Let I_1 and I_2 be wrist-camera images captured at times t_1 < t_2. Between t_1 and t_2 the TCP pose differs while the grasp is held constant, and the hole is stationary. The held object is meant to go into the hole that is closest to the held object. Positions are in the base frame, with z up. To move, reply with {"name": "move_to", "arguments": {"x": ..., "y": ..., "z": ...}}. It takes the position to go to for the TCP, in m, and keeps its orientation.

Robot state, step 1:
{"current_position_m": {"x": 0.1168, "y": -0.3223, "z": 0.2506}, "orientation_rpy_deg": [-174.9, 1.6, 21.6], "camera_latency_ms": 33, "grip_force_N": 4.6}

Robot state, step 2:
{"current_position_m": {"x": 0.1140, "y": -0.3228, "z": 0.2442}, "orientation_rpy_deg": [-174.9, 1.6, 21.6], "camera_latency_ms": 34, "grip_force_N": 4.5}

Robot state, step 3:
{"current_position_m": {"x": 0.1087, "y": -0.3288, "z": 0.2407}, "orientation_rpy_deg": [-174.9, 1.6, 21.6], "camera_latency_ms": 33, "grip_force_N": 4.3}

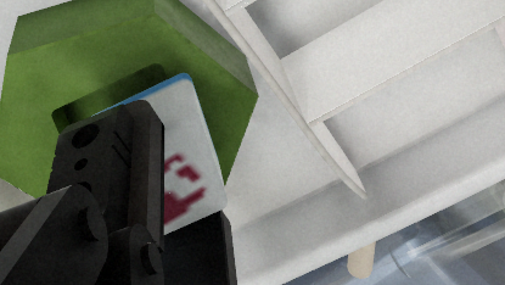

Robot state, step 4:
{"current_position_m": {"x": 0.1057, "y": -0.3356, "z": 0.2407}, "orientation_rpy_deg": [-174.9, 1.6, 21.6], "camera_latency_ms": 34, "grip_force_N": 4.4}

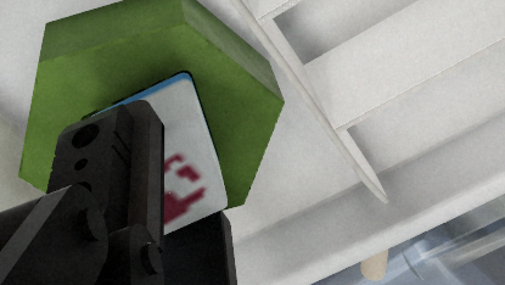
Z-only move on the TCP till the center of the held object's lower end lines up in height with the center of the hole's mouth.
{"name": "move_to", "arguments": {"x": 0.1057, "y": -0.3356, "z": 0.2393}}
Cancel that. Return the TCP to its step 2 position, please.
{"name": "move_to", "arguments": {"x": 0.1140, "y": -0.3228, "z": 0.2442}}
